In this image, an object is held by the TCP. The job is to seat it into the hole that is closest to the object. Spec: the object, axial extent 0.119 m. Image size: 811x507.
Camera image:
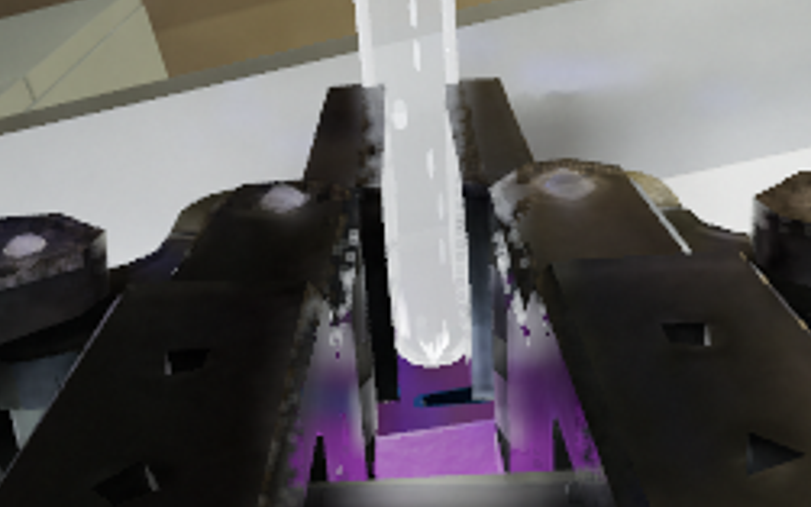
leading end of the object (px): (434,362)
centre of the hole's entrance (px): (464,396)
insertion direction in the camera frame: [0.19, 0.92, 0.33]
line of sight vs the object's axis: 43°
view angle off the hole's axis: 55°
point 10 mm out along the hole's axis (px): (452,337)
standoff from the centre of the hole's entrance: 5 mm
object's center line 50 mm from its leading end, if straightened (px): (368,30)
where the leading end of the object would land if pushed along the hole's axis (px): (440,392)

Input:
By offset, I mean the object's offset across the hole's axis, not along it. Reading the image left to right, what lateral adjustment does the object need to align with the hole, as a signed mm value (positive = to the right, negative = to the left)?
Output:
+3 mm

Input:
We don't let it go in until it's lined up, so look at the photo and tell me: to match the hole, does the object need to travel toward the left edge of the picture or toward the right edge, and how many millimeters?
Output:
Toward the right edge, 3 mm

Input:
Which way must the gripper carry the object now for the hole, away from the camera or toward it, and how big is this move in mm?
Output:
Toward the camera, 2 mm.

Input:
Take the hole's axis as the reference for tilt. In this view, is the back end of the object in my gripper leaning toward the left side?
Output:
No

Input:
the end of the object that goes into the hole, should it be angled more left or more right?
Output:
right

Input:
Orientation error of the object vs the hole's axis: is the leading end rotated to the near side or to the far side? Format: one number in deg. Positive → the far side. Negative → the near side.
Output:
+15

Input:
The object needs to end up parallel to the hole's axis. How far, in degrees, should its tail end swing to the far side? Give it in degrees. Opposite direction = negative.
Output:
+15
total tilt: 15°
